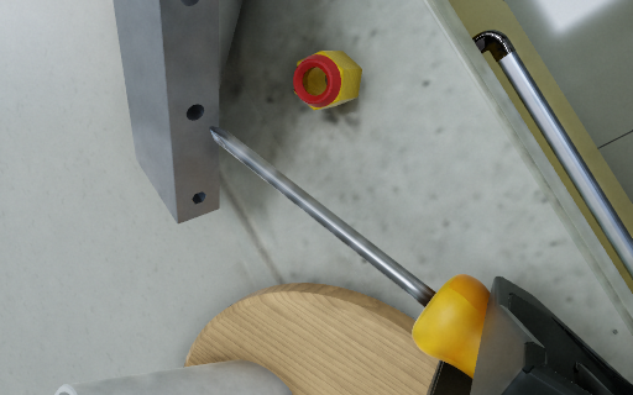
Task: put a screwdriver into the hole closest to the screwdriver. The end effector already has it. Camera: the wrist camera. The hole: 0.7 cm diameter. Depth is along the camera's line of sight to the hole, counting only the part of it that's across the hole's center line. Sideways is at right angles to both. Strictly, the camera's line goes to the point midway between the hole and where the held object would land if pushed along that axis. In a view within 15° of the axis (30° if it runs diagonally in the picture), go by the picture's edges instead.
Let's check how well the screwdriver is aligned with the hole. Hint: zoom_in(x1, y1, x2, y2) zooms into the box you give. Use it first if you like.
zoom_in(140, 70, 270, 200)
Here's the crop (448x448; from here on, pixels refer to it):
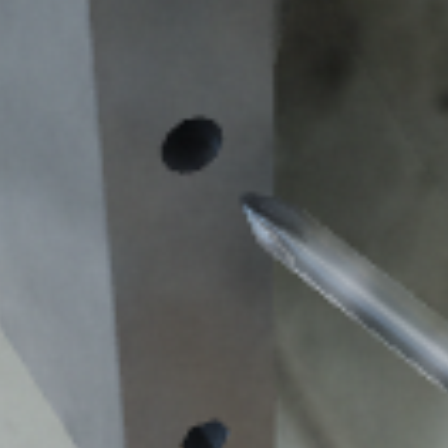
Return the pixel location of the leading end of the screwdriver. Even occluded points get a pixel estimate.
[242, 196]
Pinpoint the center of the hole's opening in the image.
[192, 145]
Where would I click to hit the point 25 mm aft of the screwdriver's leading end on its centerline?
[401, 321]
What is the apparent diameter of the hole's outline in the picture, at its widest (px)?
67 px
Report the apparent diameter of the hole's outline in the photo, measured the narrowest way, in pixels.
50 px
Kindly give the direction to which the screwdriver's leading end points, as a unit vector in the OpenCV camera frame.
[-0.73, -0.56, 0.39]
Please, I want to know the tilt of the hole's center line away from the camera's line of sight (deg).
43°
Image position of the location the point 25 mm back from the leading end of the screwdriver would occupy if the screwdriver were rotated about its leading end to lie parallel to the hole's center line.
[355, 336]
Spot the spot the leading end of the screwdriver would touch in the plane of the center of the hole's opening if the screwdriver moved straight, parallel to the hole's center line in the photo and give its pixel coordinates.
[231, 182]
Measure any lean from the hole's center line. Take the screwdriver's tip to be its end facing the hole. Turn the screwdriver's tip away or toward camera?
away
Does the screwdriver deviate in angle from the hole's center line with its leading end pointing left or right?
Left
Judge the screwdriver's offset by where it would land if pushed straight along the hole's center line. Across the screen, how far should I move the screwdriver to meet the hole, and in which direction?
0.8 mm to the left
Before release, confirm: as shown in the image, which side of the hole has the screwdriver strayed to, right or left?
Right
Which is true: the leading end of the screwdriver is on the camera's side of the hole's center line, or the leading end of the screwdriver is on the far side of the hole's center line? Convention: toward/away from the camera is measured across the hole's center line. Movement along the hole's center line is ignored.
Far side
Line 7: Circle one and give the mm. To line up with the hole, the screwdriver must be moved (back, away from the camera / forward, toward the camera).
Forward, toward the camera, 7.7 mm
